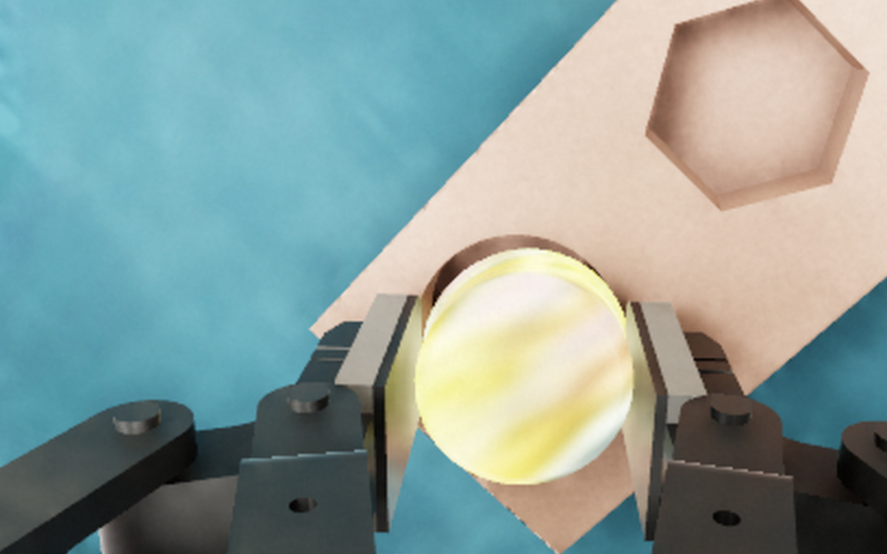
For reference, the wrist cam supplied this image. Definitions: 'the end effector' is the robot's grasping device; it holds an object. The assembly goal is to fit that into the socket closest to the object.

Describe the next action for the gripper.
Swing the object's tail end 3 degrees left and 9 degrees away from the camera, pivoting on its leading end. Shift the object 2.2 mm left. Then slide it straight in.

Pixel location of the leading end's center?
(525, 347)

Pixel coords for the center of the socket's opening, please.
(516, 335)

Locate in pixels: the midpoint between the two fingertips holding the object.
(522, 366)

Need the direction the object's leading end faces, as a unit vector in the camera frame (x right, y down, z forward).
[0.01, -0.17, 0.99]

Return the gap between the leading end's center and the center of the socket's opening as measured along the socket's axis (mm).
3.9

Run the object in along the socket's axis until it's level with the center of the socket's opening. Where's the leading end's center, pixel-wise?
(527, 340)

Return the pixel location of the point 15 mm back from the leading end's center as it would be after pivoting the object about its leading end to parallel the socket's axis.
(512, 381)
